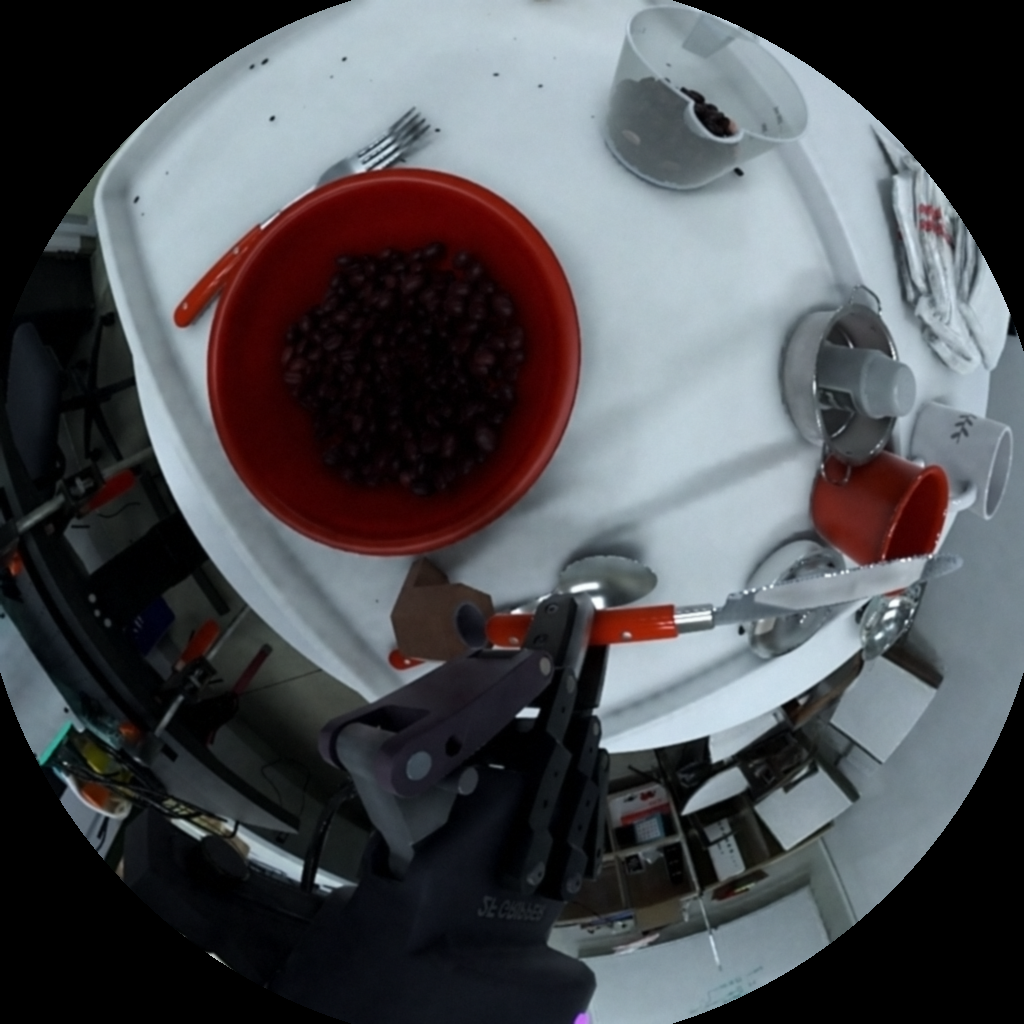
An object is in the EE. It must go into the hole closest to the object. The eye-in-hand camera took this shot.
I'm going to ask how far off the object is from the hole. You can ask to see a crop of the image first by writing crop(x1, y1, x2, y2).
crop(410, 530, 610, 730)
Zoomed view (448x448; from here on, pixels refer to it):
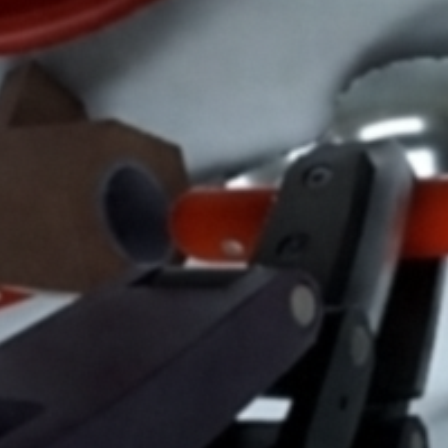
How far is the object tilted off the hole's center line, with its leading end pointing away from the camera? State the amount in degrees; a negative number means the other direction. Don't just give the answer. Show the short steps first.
Leading end at (176, 227)
50 mm back along its center line: (398, 220)
If it were straight, that would be at (390, 220)
The difference has a component of 9.0 px further from the camera
At about 2.4 px/mm, that's 9.0 / 2.4 = 3.8 mm
Its back end leans asin(3.8 / 50) = 4° that way, so its leading end points nearer to the camera
=> -4
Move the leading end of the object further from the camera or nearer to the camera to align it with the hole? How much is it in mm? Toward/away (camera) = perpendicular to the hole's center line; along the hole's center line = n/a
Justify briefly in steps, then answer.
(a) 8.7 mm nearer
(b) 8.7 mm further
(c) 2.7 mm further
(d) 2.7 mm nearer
Leading end at (176, 227), hole at (139, 216)
Gap along the axis ≈ 2.6 mm
Pushed straight in, it lands at (166, 227)
Its miss has a component of 27.6 px further from the camera
Scale that way ≈ 3.19 px/mm
Offset = 27.6 / 3.19 = 8.7 mm
=> a
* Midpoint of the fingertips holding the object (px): (377, 203)
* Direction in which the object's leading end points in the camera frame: [-0.84, 0.18, 0.51]
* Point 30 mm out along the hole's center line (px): (258, 214)
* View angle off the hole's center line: 47°
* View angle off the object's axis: 54°
